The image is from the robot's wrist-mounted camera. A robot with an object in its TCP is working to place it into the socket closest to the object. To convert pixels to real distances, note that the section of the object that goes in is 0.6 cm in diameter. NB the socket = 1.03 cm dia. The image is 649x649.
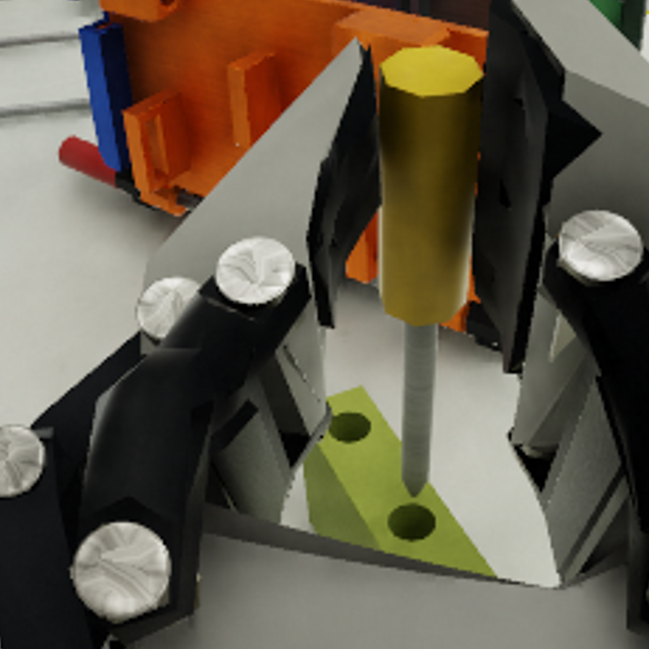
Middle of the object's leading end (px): (414, 493)
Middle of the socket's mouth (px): (411, 522)
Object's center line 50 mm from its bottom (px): (420, 337)
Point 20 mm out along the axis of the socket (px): (412, 462)
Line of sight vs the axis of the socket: 37.3°
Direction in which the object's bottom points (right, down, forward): [-0.02, 0.83, 0.56]
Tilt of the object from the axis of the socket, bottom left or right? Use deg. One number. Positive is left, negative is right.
+1.0
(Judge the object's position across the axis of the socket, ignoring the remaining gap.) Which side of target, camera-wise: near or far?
Far.
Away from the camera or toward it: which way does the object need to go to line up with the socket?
toward
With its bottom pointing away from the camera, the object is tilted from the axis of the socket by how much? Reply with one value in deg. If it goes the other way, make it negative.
+5.3
